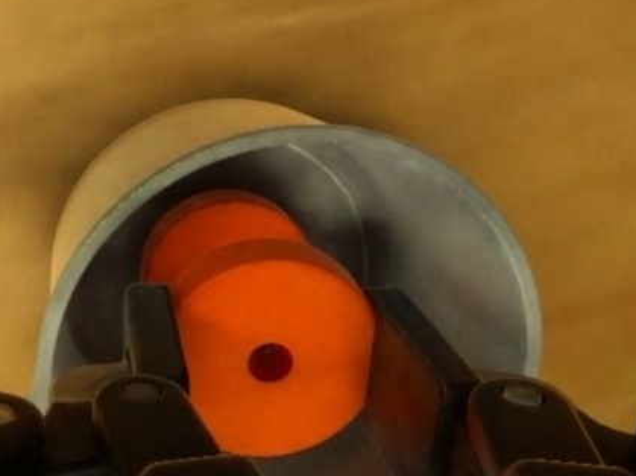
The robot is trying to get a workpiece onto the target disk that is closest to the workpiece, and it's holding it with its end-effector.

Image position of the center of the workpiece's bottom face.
(258, 334)
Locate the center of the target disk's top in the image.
(231, 283)
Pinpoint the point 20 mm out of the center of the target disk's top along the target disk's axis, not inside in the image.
(254, 320)
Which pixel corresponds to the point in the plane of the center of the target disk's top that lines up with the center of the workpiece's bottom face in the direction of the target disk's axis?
(209, 256)
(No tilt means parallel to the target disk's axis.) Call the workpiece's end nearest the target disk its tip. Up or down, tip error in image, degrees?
Up 4.1°
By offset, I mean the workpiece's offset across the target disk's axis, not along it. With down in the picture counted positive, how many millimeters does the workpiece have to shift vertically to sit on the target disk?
6.2 mm
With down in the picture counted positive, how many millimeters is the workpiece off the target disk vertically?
-6.2 mm
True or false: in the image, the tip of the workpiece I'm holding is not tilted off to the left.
True
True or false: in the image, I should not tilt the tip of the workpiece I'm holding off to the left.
False
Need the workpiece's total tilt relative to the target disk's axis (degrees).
5.7°
